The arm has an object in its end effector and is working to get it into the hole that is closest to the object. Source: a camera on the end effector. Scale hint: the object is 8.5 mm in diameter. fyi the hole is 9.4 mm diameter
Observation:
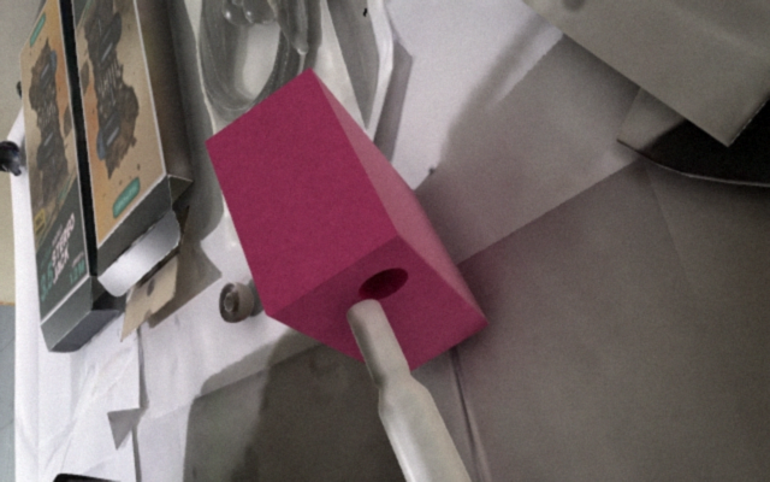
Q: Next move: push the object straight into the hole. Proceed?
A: No. Move the object 5.0 mm to the right. Then slide it straight in.
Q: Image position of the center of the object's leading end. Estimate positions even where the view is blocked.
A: (362, 308)
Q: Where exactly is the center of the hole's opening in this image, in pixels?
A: (383, 285)
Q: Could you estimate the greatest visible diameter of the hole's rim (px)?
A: 54 px
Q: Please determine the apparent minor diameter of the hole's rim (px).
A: 25 px
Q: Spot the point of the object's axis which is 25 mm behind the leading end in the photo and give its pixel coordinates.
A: (422, 445)
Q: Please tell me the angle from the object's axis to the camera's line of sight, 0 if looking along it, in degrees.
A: 63 degrees
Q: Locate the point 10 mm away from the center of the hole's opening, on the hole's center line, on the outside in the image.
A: (406, 333)
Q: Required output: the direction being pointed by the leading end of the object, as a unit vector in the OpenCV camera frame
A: [-0.38, -0.76, 0.53]
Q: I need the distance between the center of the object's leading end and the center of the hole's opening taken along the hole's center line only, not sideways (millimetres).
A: 2.5 mm
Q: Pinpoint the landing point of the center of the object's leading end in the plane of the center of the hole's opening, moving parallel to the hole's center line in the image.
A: (356, 296)
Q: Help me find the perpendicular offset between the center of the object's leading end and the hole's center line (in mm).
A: 5.0 mm
